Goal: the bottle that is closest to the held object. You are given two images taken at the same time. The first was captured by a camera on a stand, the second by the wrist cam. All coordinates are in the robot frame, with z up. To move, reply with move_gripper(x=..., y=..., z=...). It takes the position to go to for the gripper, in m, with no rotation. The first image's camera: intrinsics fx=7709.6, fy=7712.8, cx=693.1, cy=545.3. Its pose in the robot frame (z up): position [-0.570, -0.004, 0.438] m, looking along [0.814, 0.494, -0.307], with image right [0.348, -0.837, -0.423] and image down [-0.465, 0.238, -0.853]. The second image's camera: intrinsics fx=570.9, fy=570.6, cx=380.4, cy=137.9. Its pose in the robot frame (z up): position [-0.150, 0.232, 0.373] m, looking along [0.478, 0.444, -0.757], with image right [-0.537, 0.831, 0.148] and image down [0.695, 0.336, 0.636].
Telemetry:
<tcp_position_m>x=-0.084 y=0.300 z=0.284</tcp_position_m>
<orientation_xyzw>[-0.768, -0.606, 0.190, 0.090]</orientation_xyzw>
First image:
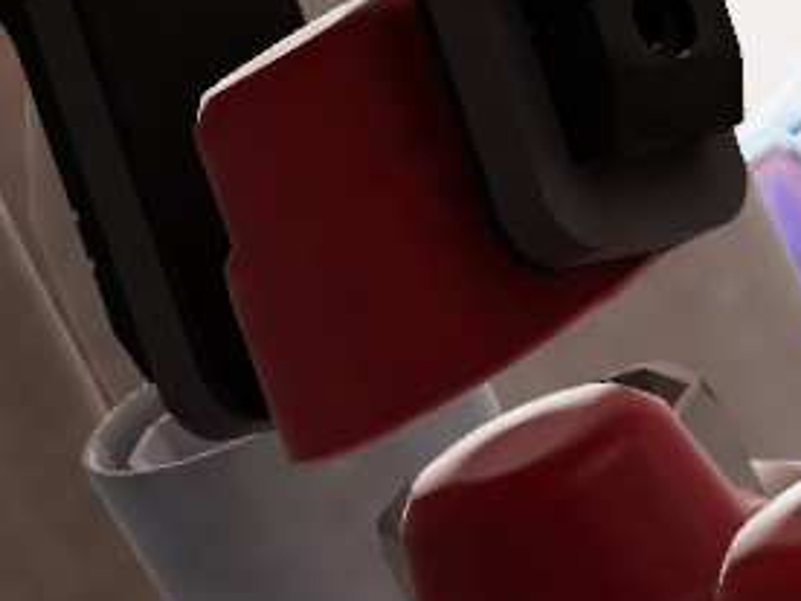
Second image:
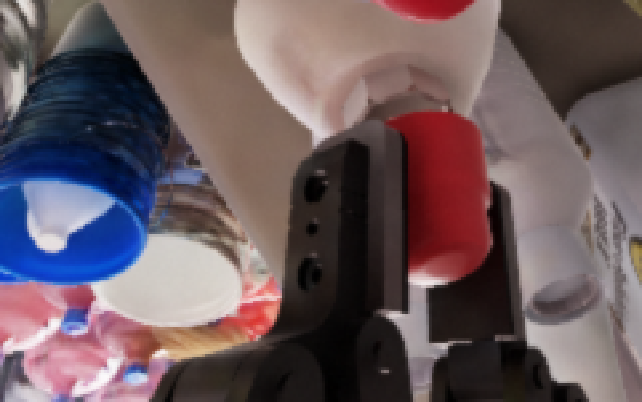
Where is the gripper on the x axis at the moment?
-0.084
